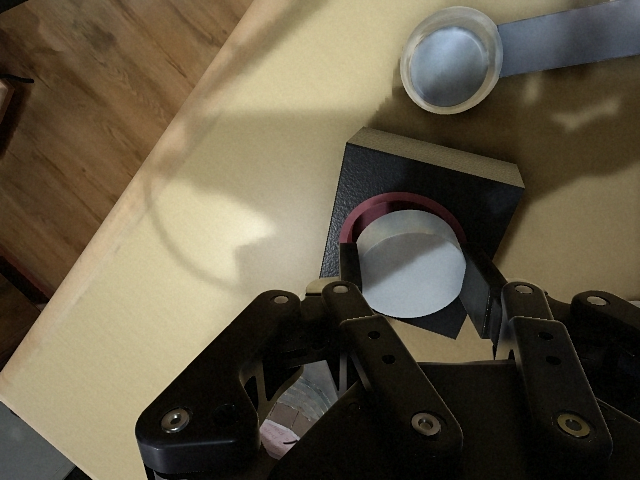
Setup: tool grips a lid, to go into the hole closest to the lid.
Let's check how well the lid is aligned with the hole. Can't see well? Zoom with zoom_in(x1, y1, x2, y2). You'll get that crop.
zoom_in(320, 160, 540, 380)
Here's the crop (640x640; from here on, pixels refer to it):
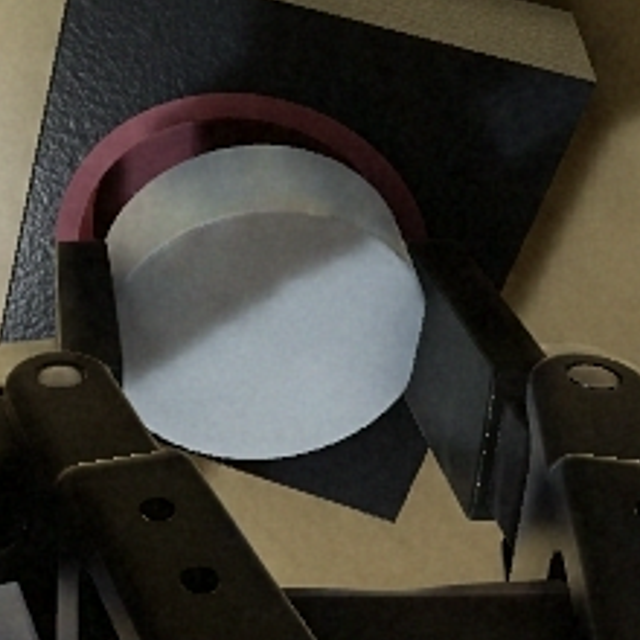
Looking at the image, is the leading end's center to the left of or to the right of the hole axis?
right
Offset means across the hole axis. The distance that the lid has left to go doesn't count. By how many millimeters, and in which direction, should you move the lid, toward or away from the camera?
3.6 mm away from the camera
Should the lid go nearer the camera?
No
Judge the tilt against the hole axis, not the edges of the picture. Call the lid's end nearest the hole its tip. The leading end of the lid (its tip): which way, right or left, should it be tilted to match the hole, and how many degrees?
Right, 16°
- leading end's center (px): (247, 273)
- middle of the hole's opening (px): (234, 269)
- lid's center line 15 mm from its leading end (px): (261, 337)
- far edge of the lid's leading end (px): (212, 384)
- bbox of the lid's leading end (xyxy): [99, 144, 401, 385]
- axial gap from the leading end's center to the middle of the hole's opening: 0.0067 m
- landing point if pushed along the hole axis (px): (253, 253)
